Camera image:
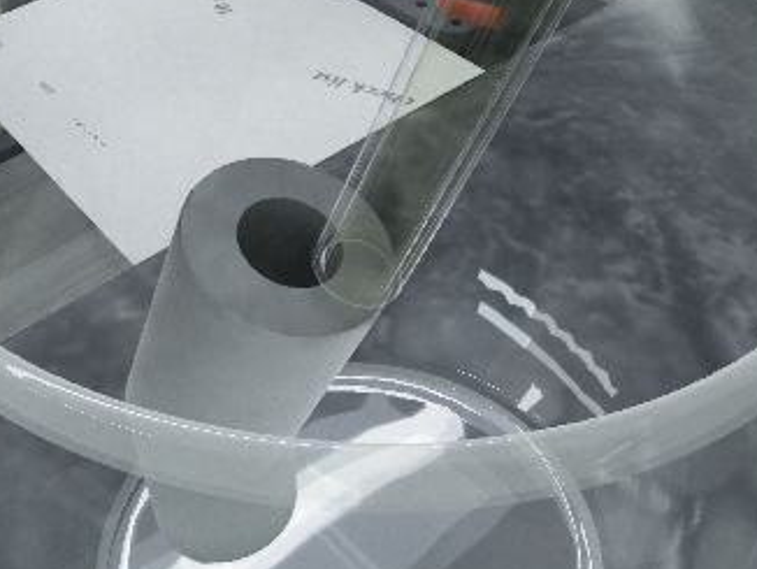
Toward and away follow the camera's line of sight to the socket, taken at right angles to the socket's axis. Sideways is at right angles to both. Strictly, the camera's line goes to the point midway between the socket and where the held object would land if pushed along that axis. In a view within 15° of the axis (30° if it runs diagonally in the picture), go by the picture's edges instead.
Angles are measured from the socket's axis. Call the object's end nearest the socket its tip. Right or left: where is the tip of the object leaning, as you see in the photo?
right
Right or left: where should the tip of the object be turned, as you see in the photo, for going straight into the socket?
left
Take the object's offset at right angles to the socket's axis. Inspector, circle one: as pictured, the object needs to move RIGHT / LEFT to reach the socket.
Left
